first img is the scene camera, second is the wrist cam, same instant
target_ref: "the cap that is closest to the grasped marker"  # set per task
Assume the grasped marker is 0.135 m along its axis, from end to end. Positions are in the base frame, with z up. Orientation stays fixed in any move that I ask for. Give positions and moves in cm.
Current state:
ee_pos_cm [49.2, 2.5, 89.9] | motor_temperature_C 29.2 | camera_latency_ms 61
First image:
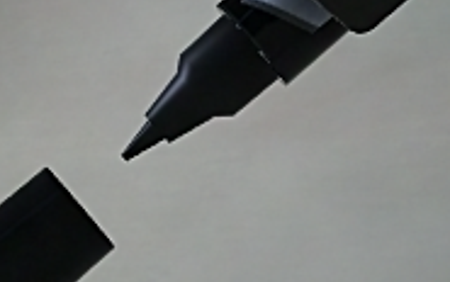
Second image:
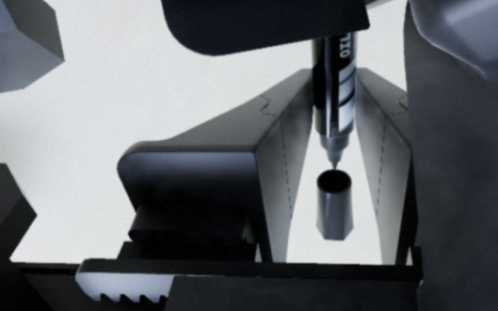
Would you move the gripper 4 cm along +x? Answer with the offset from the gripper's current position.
[4.0, 0.0, 0.0]
